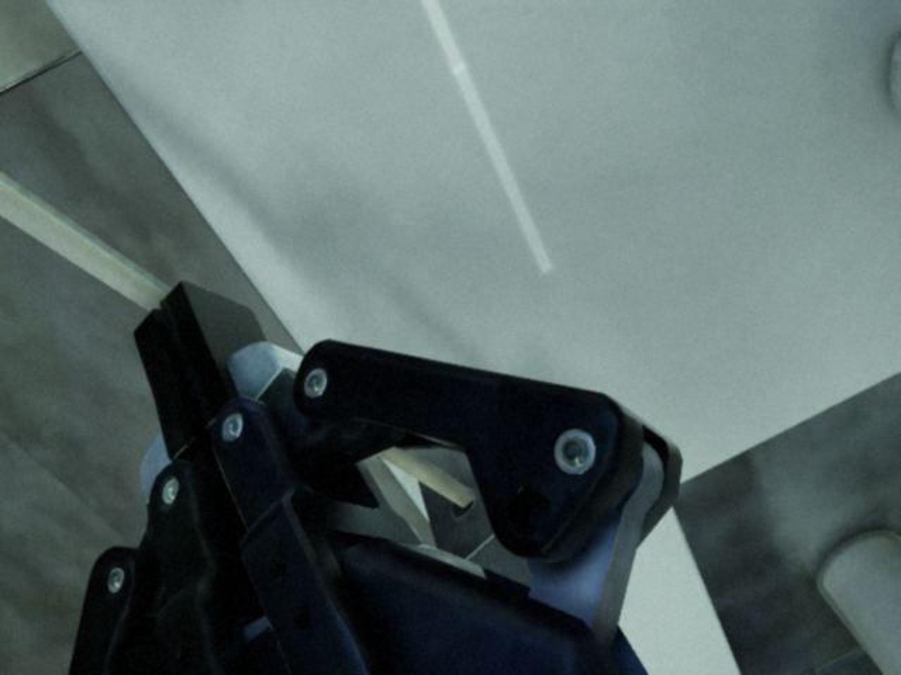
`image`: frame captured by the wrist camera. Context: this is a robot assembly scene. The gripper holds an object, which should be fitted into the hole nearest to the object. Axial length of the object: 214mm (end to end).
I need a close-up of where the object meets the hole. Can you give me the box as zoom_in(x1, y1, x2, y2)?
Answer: zoom_in(390, 410, 540, 560)
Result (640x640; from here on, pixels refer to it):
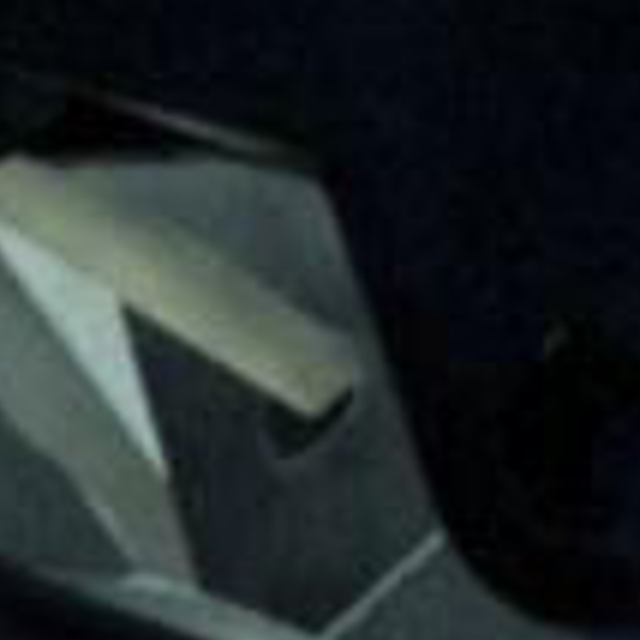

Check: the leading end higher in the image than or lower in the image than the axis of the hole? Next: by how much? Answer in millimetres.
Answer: 2.0 mm higher

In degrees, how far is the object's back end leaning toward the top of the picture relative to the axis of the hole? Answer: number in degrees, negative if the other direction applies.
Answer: 3

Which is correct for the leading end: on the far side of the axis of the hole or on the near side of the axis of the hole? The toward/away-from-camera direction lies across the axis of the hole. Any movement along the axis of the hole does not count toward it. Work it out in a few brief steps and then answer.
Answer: Leading end at (325, 378), hole at (308, 402)
Gap along the axis ≈ 3.7 mm
Pushed straight in, it lands at (361, 399)
Its miss has a component of 45.2 px to the near side
Scale that way ≈ 9.05 px/mm
Offset = 45.2 / 9.05 = 5.0 mm
=> Near side
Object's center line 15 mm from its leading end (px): (178, 279)
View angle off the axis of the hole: 52°
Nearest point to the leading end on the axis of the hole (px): (272, 381)
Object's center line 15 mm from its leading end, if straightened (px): (169, 288)
